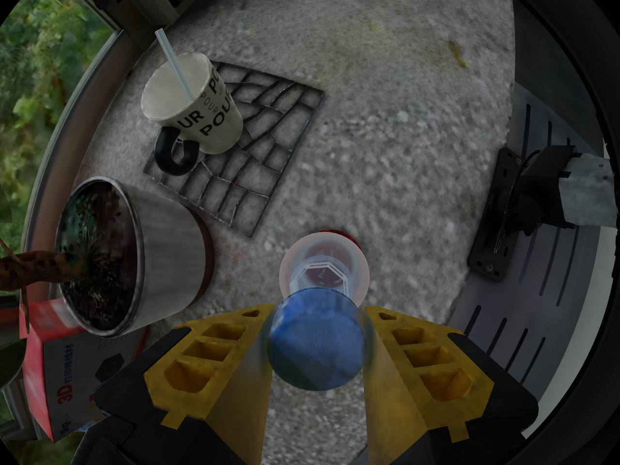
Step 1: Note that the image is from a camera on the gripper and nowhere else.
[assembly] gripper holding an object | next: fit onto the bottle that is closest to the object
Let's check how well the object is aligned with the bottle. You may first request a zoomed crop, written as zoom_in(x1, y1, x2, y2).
zoom_in(230, 250, 410, 430)
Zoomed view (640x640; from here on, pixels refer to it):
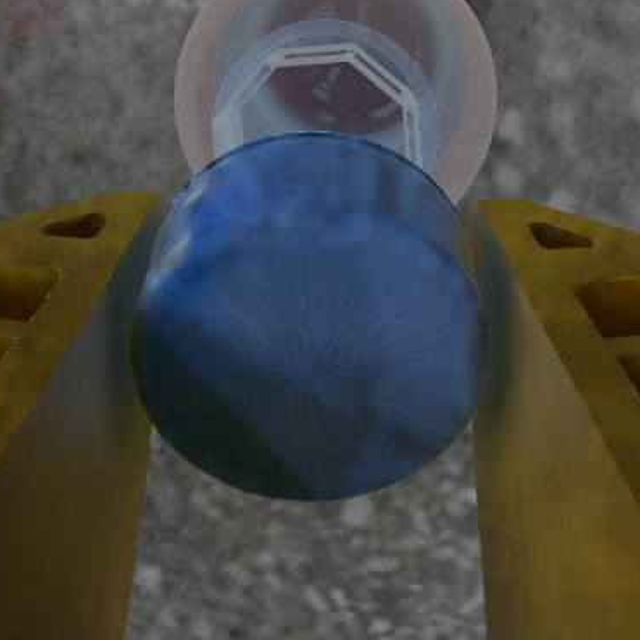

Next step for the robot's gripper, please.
Tilt the object's back end 3° to the left and 10° toward the top of the picture, pivoting on its leading end. Shift the object 0.6 mm to the left and 9.5 mm toward the top of the picture. Then guide it straight on.

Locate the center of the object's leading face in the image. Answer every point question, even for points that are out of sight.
[312, 275]

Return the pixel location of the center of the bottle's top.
[317, 156]

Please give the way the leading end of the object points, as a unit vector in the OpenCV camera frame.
[0.04, -0.10, 0.99]

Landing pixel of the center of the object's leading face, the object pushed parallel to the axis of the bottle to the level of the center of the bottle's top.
[321, 232]

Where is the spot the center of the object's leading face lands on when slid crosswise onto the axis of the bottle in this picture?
[306, 186]
